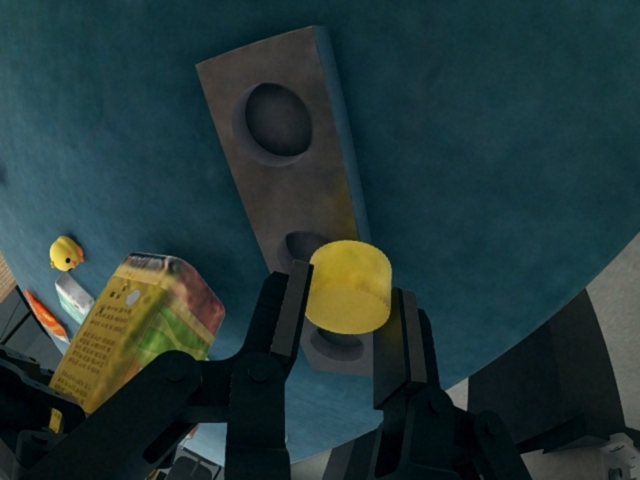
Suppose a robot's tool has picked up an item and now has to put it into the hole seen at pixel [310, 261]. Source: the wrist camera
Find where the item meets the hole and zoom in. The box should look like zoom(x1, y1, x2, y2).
zoom(200, 100, 470, 370)
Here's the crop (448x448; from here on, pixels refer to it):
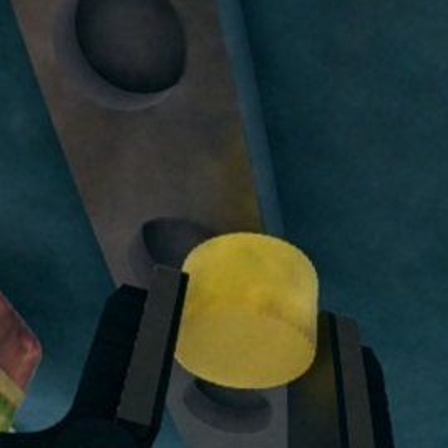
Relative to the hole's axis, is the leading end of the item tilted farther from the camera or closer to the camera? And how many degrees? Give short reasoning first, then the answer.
Leading end at (249, 280)
10 mm back along its center line: (245, 316)
If it were straight, that would be at (238, 311)
The difference has a component of 3.0 px farther from the camera
At about 3.32 px/mm, that's 3.0 / 3.32 = 0.9 mm
Its rear end leans asin(0.9 / 10) = 5° that way, so its leading end points closer to the camera
So: closer, 5°
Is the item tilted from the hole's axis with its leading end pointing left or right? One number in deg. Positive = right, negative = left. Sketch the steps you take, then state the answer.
Leading end at (249, 280)
10 mm back along its center line: (245, 316)
If it were straight, that would be at (238, 311)
The difference has a component of 8.9 px right
At about 4.78 px/mm, that's 8.9 / 4.78 = 1.9 mm
Its rear end leans asin(1.9 / 10) = 11° that way, so its leading end points left
So: -11
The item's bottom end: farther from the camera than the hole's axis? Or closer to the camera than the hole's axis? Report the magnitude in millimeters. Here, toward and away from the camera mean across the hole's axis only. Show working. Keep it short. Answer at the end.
Leading end at (249, 280), hole at (183, 267)
Gap along the axis ≈ 12.1 mm
Pushed straight in, it lands at (261, 247)
Its miss has a component of 49.3 px closer to the camera
Scale that way ≈ 3.01 px/mm
Offset = 49.3 / 3.01 = 16.4 mm
So: closer, 16.4 mm
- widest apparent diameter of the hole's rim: 121 px
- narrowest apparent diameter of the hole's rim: 86 px
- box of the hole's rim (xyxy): [127, 216, 241, 311]
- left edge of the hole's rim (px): (128, 243)
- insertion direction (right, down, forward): [0.30, -0.58, 0.76]
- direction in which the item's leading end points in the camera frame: [0.15, -0.70, 0.70]
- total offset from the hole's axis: 22.7 mm
